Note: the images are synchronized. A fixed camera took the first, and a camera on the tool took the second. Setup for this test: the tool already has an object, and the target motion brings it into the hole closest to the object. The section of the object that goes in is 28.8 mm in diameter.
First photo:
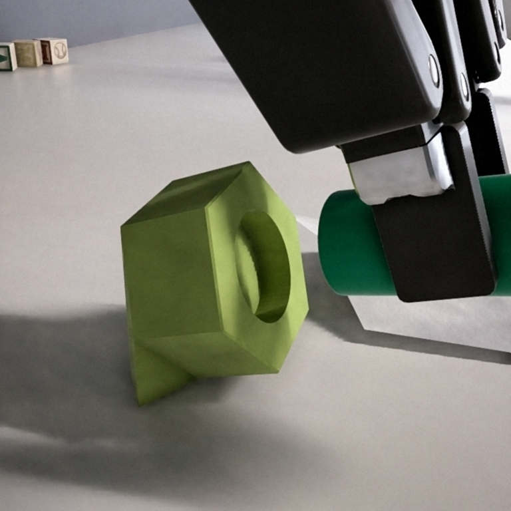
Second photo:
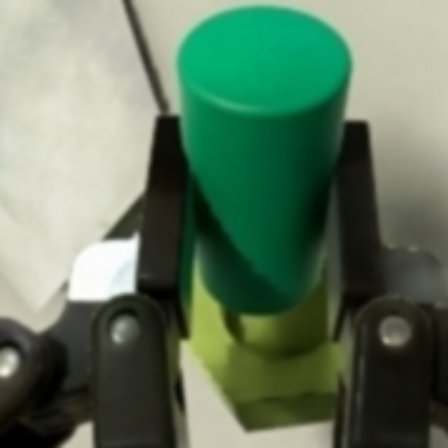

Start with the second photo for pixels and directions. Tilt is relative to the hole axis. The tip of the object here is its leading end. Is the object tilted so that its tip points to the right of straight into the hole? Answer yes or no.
no
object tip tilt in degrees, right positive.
-6
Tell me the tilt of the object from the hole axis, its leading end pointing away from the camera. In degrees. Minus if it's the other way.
-4
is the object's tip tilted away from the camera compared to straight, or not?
no
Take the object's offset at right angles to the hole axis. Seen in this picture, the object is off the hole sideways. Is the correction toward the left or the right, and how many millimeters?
Toward the right, 4.1 mm
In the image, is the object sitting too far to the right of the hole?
No
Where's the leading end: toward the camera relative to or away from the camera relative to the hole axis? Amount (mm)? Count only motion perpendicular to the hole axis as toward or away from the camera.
Toward, 1.1 mm
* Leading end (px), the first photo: [338, 243]
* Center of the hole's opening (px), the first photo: [265, 265]
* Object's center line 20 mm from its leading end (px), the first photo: [410, 239]
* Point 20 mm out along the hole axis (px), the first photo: [329, 255]
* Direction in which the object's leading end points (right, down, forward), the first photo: [-0.85, 0.03, 0.53]
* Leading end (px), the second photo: [259, 264]
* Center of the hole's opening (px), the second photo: [281, 299]
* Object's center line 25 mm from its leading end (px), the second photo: [260, 196]
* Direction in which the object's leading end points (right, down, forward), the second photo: [-0.09, 0.62, 0.78]
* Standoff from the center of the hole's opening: 22.1 mm
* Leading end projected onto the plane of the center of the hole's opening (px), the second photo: [267, 305]
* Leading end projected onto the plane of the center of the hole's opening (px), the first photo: [268, 255]
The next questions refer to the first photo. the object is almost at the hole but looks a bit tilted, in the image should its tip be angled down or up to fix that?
its tip should be angled down.
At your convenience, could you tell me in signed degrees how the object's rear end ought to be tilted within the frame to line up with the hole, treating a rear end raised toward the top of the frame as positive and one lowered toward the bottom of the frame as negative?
+6°
